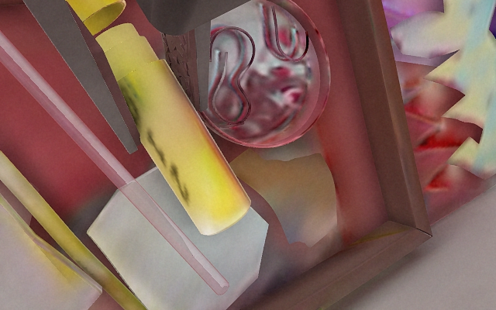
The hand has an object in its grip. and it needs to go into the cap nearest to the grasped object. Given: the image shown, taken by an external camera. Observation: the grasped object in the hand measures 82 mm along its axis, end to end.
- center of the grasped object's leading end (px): (112, 36)
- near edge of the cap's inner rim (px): (92, 14)
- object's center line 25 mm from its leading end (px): (149, 95)
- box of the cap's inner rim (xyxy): [73, 3, 122, 39]
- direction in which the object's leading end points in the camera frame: [-0.50, -0.85, -0.18]
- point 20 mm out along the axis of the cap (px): (135, 67)
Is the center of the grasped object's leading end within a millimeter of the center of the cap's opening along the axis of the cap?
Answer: no
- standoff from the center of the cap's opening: 0.65 cm
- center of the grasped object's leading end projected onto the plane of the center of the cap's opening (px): (99, 20)
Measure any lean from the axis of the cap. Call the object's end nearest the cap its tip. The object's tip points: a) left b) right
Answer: b
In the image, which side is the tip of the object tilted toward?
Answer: Right
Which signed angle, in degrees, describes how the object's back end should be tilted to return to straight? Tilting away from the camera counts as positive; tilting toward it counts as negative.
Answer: +3°
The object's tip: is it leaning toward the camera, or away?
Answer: away
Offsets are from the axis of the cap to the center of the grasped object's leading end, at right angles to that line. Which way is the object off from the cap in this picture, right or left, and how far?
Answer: Right, 0.6 mm
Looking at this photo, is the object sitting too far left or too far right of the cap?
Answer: It's sitting too far right.
